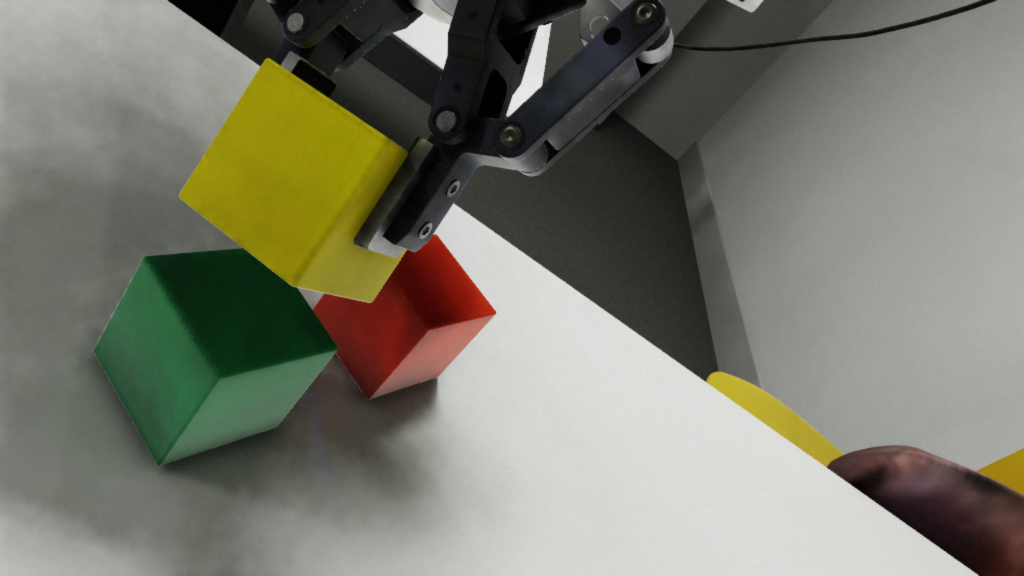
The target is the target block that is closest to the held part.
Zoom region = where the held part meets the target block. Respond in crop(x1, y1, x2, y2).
crop(20, 40, 490, 510)
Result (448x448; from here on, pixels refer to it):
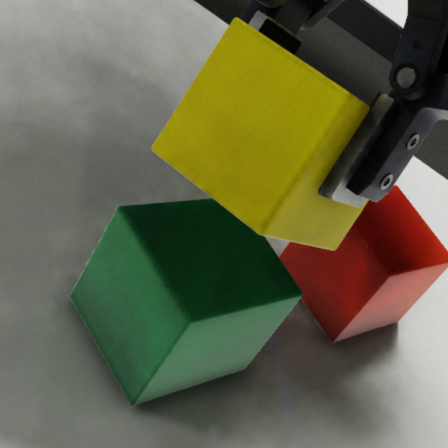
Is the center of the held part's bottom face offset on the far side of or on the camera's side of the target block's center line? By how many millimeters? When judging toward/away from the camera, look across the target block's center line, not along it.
0 mm
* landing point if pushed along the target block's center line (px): (216, 251)
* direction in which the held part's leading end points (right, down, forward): [-0.56, 0.83, 0.06]
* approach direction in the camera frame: [-0.59, 0.65, 0.48]
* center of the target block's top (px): (216, 251)
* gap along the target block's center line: 25 mm
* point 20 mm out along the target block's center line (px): (241, 213)
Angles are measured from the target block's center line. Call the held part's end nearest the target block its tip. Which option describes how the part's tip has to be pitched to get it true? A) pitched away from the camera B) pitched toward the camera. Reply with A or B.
A
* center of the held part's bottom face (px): (248, 204)
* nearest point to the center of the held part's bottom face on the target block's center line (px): (247, 204)
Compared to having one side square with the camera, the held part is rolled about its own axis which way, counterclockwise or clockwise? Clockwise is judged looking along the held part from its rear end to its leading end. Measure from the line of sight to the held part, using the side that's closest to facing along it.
clockwise
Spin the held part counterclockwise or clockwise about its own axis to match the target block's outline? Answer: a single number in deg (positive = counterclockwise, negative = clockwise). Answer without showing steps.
-4.6
